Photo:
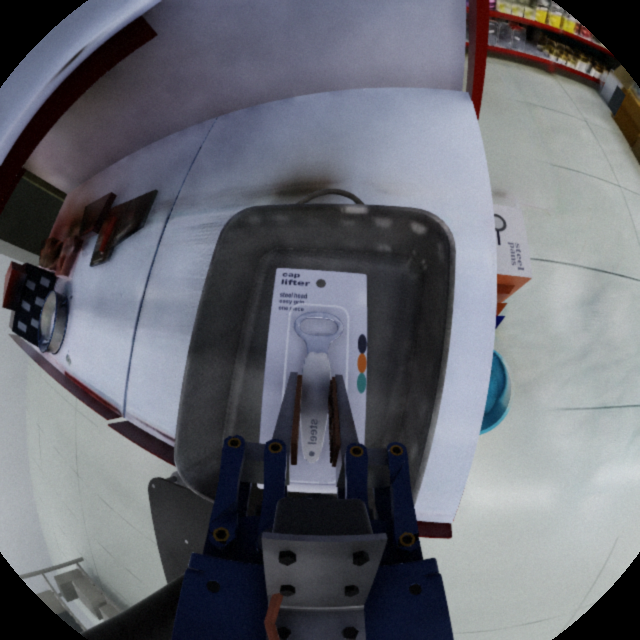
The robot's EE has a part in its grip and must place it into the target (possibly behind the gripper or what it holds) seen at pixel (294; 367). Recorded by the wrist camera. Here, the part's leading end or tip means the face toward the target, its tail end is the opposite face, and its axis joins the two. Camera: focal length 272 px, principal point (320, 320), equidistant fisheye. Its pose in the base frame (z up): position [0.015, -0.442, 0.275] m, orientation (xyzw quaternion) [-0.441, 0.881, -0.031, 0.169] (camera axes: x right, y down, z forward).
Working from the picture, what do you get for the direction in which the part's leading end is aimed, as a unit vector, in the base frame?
[0.09, 0.32, -0.94]
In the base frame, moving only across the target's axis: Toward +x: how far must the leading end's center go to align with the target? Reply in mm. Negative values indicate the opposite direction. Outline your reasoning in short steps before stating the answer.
Move toward the bottom of the picture ≈ -5.4 mm, along [-0.78, 0.63, 0.00]
Move away from the viewer ≈ 27.9 mm, along [0.63, 0.78, 0.00]
x: -5.4 × -0.78 + 27.9 × 0.63 = 21.8 mm
Answer: 21.8
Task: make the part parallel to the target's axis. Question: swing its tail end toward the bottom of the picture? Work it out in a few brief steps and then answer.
Leading end at (315, 376)
10 mm back along its center line: (316, 374)
If it were straight, that would be at (311, 376)
The difference has a component of 2.0 px toward the top of the picture
At about 1.55 px/mm, that's 2.0 / 1.55 = 1.3 mm
Its tail end leans asin(1.3 / 10) = 7° that way, so its leading end points toward the bottom of the picture
Answer: Yes
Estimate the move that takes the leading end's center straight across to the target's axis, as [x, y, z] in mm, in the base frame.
[21.8, 18.2, 0.0]
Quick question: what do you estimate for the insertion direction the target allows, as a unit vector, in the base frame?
[0.00, 0.00, -1.00]
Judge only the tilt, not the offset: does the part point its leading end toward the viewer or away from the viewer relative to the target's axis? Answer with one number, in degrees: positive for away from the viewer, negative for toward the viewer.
18
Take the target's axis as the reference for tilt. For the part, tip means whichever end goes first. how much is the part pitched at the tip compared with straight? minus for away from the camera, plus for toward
-18°
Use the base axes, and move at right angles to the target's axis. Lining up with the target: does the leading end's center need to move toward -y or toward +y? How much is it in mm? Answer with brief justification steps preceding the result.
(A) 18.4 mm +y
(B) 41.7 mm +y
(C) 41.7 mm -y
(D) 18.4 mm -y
Move toward the bottom of the picture ≈ -5.4 mm, along [-0.78, 0.63, 0.00]
Move away from the viewer ≈ 27.9 mm, along [0.63, 0.78, 0.00]
y: -5.4 × 0.63 + 27.9 × 0.78 = 18.4 mm
Answer: A
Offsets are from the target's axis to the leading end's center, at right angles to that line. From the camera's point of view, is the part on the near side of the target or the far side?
The near side.
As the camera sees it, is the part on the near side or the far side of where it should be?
the near side
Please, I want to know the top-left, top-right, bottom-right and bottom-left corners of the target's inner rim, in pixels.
(230, 210), (450, 215), (389, 558), (174, 478)
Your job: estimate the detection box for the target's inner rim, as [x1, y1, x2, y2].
[174, 210, 450, 558]
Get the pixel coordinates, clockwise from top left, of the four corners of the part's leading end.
(276, 268), (366, 274), (361, 492), (257, 487)
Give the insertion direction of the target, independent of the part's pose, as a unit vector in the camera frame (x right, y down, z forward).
[0.27, 0.20, 0.94]
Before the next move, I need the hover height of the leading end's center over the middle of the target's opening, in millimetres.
31.2 mm
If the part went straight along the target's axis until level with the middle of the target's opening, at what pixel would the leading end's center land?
(327, 376)
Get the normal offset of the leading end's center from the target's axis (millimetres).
28.4 mm
